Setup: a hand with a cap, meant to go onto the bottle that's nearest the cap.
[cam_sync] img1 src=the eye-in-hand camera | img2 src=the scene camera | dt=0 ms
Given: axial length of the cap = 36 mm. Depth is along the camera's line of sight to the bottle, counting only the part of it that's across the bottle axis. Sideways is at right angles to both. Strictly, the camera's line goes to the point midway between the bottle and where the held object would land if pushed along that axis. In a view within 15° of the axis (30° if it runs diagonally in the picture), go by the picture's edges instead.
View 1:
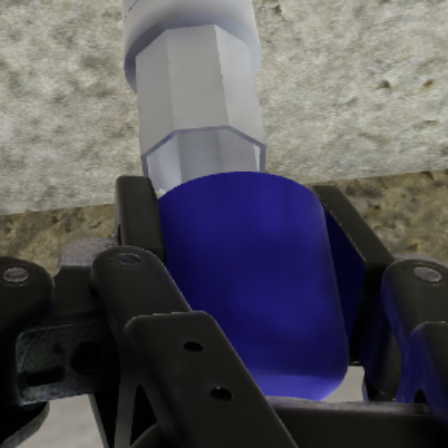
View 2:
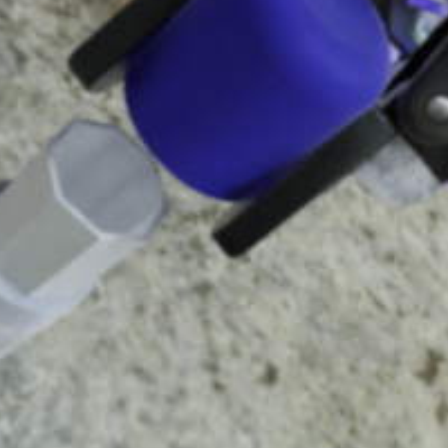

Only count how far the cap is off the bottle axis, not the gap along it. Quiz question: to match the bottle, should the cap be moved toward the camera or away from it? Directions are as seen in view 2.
Toward it

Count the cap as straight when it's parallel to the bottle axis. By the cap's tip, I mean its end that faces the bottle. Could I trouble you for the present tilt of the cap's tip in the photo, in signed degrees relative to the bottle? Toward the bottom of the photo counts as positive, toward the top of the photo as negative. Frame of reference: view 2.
+2°

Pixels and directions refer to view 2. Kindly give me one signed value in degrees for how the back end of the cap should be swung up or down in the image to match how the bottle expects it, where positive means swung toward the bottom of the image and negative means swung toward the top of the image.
+2°

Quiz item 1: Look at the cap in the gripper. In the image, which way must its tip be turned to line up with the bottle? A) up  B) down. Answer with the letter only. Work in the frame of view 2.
A
